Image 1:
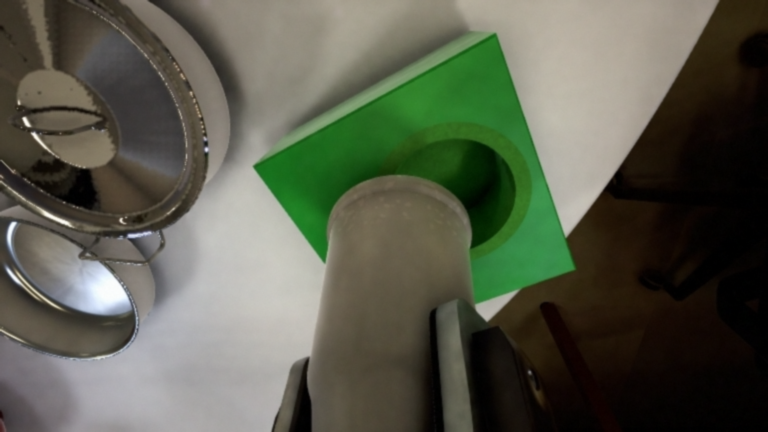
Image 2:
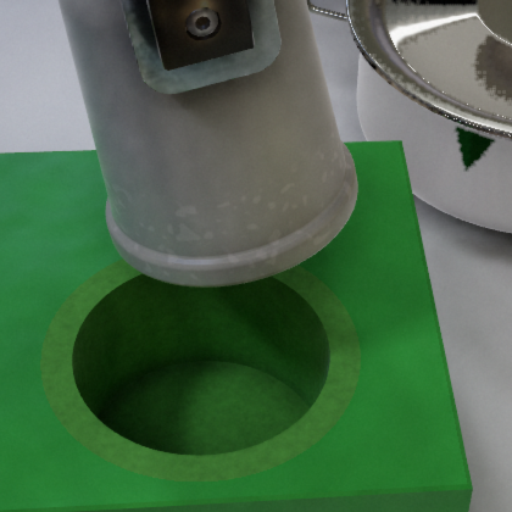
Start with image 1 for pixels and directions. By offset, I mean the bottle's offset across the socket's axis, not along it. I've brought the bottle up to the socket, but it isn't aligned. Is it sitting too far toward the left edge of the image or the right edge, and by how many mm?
The left edge, 19.3 mm

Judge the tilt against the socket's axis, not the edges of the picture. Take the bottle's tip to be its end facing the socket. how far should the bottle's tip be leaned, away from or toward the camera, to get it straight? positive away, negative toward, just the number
+12°

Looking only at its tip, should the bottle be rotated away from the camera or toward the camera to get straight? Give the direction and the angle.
Away from the camera, 12°

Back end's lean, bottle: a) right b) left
b

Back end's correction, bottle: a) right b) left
a
